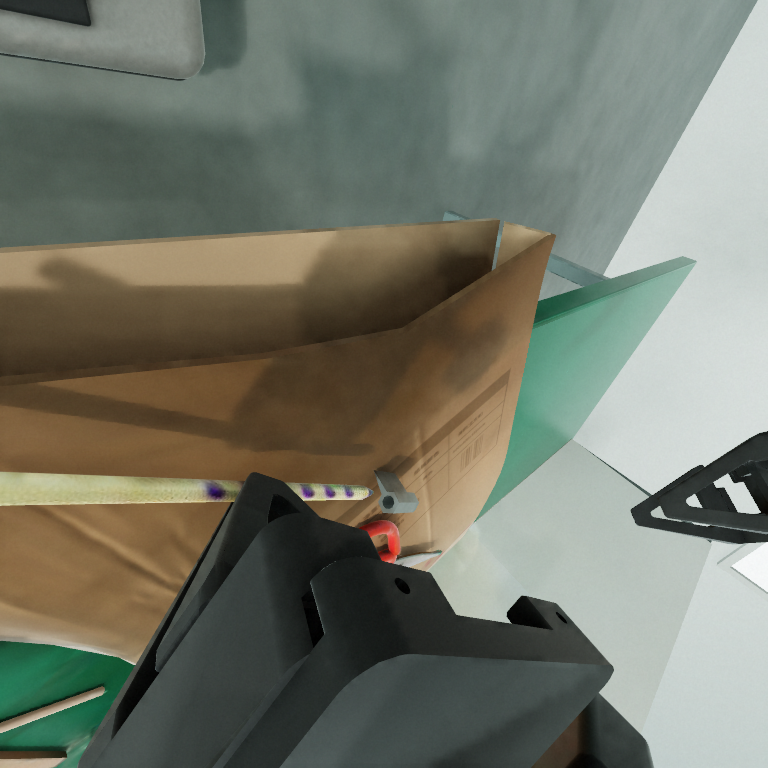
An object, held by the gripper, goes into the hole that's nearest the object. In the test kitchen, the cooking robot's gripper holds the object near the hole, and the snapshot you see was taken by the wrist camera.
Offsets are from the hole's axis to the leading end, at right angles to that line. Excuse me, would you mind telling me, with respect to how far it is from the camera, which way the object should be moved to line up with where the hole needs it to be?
Farther from the camera

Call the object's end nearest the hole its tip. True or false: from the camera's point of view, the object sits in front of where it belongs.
True

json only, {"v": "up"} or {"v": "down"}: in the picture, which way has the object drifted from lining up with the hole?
{"v": "up"}

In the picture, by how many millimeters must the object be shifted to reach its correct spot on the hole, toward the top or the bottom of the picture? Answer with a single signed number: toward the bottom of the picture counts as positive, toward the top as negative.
+5.2 mm

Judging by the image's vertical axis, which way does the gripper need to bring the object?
Down

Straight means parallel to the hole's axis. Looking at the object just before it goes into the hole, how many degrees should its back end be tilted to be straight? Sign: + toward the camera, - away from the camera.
+3°

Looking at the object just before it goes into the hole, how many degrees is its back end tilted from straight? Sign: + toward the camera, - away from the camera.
-3°
